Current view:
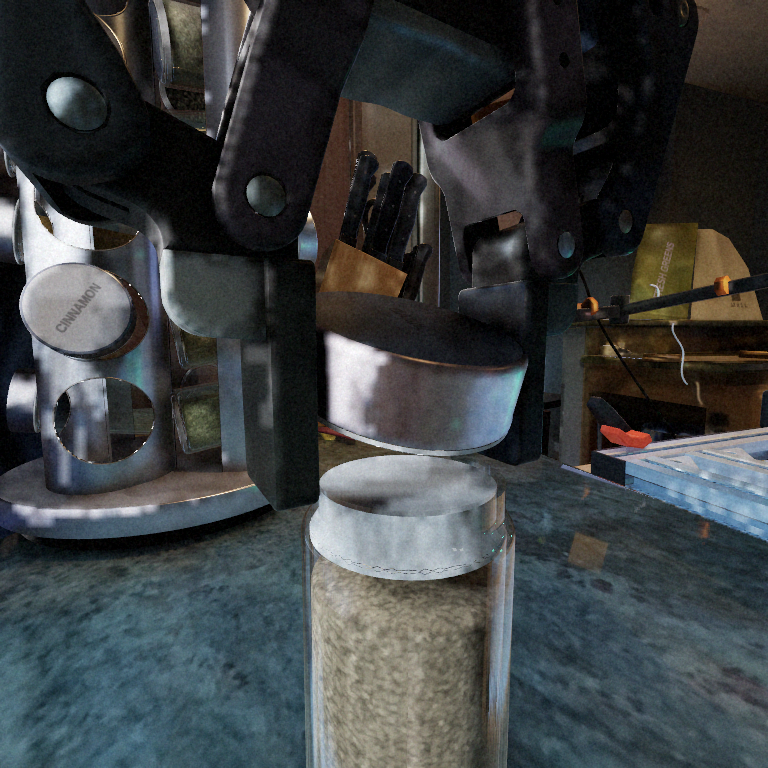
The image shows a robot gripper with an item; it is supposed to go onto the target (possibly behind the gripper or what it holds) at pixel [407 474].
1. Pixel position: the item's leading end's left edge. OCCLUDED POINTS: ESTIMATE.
(286, 370)
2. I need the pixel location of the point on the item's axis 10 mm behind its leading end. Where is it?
(408, 346)
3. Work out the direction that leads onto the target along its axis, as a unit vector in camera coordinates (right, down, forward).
[0.01, 0.99, 0.11]
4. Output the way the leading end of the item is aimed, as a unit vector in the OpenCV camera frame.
[-0.20, 0.90, 0.38]
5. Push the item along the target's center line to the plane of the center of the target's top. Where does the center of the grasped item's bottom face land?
(397, 477)
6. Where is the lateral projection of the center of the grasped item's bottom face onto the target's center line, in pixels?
(406, 391)
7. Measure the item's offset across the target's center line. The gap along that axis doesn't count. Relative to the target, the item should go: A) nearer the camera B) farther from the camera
B
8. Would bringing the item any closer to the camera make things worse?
Yes
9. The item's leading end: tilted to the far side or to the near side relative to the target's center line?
Far side
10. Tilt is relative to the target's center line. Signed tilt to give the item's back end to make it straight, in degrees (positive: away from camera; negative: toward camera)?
+16°
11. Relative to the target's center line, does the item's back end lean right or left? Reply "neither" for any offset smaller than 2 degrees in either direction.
Right
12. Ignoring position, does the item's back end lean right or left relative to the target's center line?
Right
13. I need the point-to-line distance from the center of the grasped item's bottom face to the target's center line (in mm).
3
